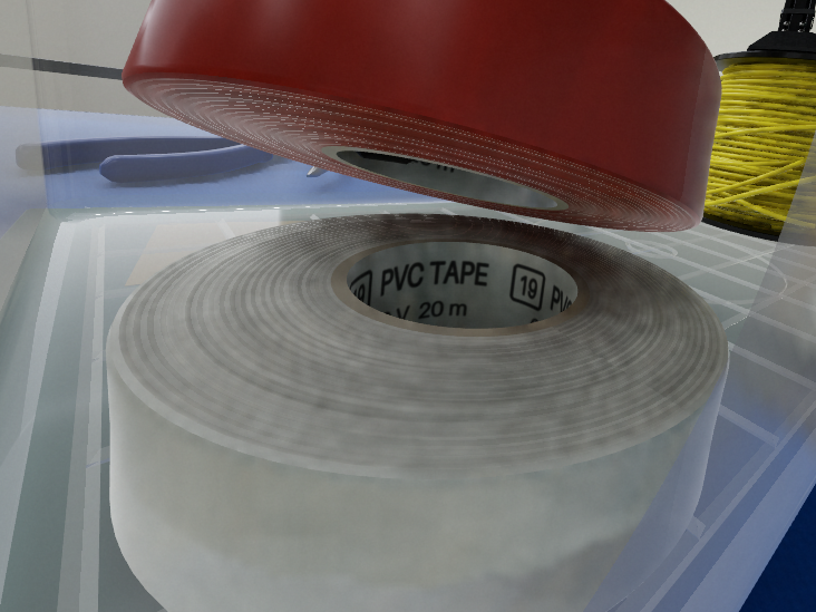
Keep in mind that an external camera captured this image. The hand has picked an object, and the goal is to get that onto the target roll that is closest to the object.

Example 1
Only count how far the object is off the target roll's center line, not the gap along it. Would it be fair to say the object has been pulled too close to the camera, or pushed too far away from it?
pushed
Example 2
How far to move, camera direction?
5.0 mm toward the camera.
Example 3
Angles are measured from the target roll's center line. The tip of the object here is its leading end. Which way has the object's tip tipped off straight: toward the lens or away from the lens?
Toward the lens, by 16.7°.
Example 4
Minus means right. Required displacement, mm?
-3.7 mm
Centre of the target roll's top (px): x=469, y=275
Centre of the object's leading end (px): x=452, y=184
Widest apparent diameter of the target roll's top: 628 px
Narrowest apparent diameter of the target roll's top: 265 px
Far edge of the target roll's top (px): x=471, y=214
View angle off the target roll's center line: 68.8°
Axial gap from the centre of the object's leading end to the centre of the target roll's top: 12.3 mm
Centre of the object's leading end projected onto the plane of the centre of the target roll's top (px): x=444, y=261
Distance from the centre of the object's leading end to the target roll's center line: 6.2 mm
